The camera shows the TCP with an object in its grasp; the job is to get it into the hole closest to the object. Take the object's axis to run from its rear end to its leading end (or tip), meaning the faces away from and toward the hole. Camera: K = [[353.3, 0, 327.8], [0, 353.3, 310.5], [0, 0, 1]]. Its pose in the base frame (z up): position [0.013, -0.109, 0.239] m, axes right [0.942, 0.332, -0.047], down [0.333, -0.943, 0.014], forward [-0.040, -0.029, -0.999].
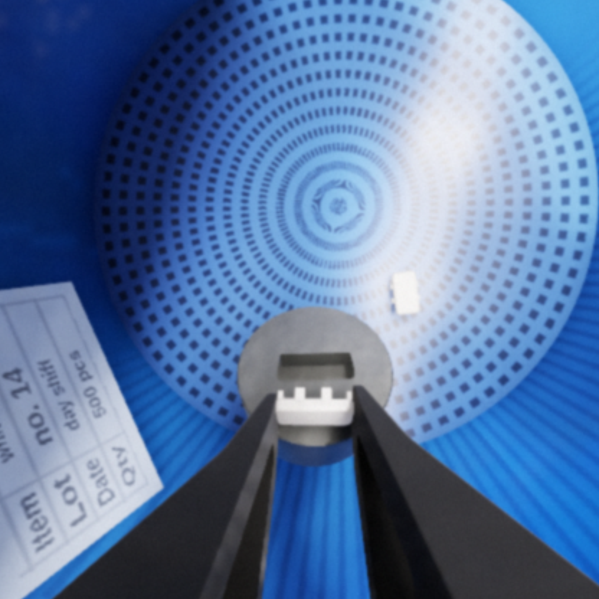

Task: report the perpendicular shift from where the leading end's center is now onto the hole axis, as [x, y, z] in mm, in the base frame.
[-5.6, 14.2, -12.3]
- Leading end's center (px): (314, 416)
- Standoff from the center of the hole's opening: 1.1 mm
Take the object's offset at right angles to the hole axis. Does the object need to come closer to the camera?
No.
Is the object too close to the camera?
Yes.
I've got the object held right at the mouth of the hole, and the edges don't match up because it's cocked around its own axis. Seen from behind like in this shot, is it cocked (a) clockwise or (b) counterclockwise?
a
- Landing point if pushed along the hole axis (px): (314, 417)
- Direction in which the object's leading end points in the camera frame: [-0.03, 0.60, 0.80]
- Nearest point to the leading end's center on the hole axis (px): (315, 364)
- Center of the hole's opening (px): (315, 366)
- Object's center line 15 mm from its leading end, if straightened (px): (315, 397)
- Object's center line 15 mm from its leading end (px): (314, 398)
